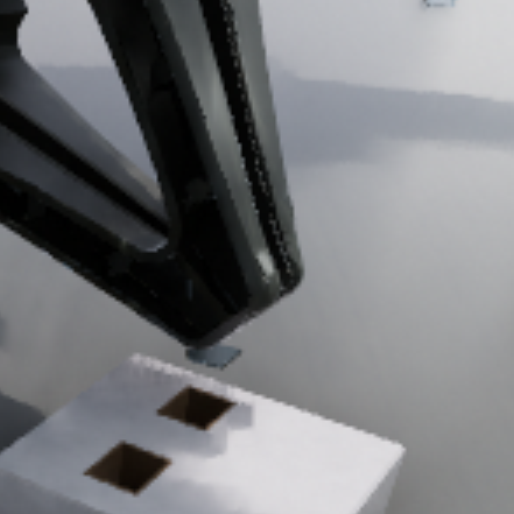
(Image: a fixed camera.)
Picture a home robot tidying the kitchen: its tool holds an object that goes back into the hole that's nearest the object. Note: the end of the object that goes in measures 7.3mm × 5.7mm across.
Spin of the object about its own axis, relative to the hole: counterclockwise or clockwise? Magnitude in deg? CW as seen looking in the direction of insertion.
Can't tell exactly from this view: somewhere between 12.0° clockwise and 19.0° counterclockwise. A closer look or another angle would help.

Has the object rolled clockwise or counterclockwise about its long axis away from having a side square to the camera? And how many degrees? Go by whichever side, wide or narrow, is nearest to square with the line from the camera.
Can't tell exactly from this view: probably between 28.0° clockwise and 4.0° counterclockwise. I'd look again from closer, or from another side.

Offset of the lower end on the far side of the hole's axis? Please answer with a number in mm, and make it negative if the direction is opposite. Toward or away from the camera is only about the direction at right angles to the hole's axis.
+3

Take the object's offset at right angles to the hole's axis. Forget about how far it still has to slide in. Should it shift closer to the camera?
Yes

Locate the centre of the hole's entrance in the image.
(196, 407)

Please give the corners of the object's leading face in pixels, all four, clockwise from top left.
(185, 361), (207, 345), (242, 353), (221, 369)

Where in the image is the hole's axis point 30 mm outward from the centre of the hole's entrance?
(229, 193)

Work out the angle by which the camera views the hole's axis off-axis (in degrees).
60.0°

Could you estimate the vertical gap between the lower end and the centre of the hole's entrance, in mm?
6 mm

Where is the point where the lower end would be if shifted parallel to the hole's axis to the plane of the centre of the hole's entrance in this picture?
(207, 398)
